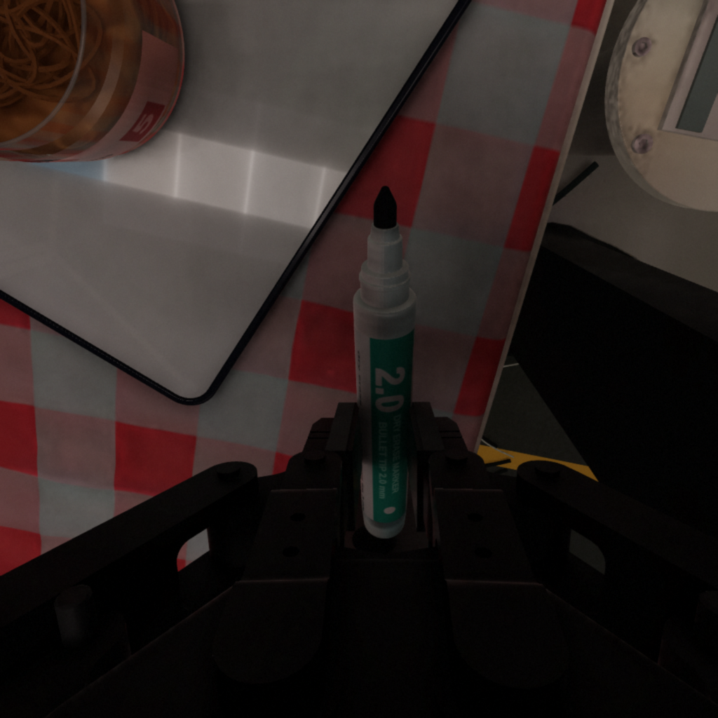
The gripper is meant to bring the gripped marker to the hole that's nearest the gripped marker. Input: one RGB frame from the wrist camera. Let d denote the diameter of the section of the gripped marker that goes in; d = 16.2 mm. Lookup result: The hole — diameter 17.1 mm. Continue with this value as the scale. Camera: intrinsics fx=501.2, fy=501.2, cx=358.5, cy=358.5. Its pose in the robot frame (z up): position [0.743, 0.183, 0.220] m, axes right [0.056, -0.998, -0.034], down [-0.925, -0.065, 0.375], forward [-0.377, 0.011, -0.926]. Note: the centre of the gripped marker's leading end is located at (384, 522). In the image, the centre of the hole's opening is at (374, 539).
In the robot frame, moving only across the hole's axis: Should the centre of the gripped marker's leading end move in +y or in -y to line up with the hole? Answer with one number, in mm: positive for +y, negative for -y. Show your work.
Move right ≈ -3.6 mm, along [0.06, -1.00, 0.01]
Move away from the camera ≈ -1.6 mm, along [0.00, -0.01, -1.00]
y: -3.6 × -1.0 + -1.6 × -0.01 = 3.6 mm
=> 3.6
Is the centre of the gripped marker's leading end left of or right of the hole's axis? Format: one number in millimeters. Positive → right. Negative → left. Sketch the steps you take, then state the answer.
Leading end at (384, 522), hole at (374, 539)
Gap along the axis ≈ 6.9 mm
Pushed straight in, it lands at (384, 536)
Its miss has a component of 9.4 px right
Scale that way ≈ 2.63 px/mm
Offset = 9.4 / 2.63 = 3.6 mm
=> 3.6
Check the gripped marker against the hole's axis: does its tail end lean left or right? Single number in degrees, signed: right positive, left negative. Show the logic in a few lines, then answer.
Leading end at (384, 522)
50 mm back along its center line: (384, 430)
If it were straight, that would be at (385, 403)
The difference has a component of 1.4 px left
At about 3.06 px/mm, that's 1.4 / 3.06 = 0.5 mm
Its tail end leans asin(0.5 / 50) = 1° that way, so its leading end points right
=> -1
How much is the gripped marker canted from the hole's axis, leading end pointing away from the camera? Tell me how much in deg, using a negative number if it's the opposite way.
17
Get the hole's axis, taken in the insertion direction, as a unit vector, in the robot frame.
[-1.00, -0.06, 0.00]
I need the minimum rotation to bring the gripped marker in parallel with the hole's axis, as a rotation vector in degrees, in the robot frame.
[-1, 17, -1]
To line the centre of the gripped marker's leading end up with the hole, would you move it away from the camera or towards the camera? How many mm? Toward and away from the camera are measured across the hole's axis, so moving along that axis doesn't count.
towards, 1.6 mm
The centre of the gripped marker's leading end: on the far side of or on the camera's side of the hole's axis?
far side
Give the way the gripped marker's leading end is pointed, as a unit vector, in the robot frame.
[-0.95, -0.07, -0.29]
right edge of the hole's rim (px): (397, 539)
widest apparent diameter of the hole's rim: 45 px
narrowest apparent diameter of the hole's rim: 32 px
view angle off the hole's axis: 48°
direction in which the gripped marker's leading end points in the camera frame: [0.03, 0.78, 0.63]
